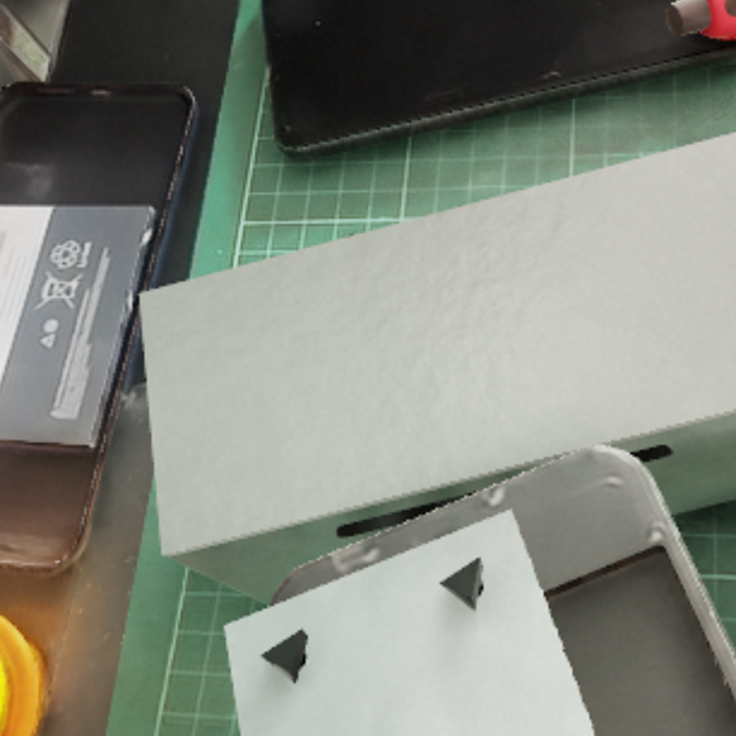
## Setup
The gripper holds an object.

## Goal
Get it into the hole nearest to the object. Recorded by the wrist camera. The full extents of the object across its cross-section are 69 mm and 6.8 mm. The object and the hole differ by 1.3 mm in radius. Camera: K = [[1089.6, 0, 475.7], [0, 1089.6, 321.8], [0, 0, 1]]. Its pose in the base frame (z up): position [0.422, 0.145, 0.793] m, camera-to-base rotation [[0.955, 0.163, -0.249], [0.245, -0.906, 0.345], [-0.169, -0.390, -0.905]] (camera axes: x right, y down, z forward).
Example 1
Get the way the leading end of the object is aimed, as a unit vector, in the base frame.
[-0.57, 0.82, -0.07]

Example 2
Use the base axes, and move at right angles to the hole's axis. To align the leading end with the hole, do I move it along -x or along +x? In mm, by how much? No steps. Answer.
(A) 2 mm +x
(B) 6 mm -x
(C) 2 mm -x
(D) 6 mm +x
D

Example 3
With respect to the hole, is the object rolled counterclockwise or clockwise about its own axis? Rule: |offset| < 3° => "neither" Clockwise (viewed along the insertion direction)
neither

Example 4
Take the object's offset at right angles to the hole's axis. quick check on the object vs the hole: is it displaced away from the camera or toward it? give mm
toward the camera, 37 mm

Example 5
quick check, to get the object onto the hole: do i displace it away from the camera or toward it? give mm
away from the camera, 37 mm

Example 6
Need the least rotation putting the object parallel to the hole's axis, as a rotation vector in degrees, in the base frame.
[4, 2, -9]

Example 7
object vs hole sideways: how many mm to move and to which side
11 mm, right

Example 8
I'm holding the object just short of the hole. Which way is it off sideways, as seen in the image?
Left.

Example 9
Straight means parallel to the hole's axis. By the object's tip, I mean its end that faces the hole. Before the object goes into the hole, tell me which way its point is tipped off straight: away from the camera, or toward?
Away

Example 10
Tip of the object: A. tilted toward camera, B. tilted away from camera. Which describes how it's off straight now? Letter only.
B

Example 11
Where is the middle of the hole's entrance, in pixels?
(502, 491)

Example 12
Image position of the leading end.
(442, 505)

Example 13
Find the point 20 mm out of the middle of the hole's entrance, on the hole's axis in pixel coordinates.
(523, 588)

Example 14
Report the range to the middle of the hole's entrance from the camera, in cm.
22.6 cm

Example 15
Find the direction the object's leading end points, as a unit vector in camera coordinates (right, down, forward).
[-0.34, -0.81, 0.49]

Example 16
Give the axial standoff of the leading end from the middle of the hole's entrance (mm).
11

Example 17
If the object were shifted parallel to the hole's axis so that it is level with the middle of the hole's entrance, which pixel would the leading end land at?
(430, 447)

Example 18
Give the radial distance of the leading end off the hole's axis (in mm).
39
